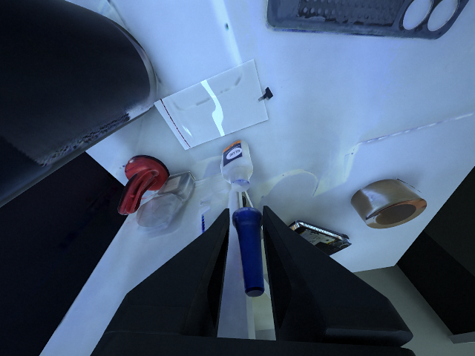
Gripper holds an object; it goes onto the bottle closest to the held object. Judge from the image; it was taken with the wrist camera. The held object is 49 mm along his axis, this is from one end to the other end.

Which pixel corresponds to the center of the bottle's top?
x=240, y=185
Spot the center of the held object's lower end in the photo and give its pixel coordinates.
x=247, y=216
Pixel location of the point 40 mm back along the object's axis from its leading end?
x=253, y=274
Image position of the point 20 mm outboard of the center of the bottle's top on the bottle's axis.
x=242, y=201
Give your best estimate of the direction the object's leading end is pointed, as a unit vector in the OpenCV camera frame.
[-0.03, -0.55, 0.84]
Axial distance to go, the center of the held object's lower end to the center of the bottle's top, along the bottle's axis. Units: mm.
36.5 mm
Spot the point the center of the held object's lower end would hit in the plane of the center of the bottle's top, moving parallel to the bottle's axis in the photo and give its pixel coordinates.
x=243, y=184
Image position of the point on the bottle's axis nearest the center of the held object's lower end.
x=243, y=217
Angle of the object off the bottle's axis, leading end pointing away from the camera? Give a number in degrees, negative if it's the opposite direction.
6
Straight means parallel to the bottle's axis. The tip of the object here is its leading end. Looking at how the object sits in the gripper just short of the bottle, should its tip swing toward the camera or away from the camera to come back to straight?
Its tip should swing 6° toward the camera.
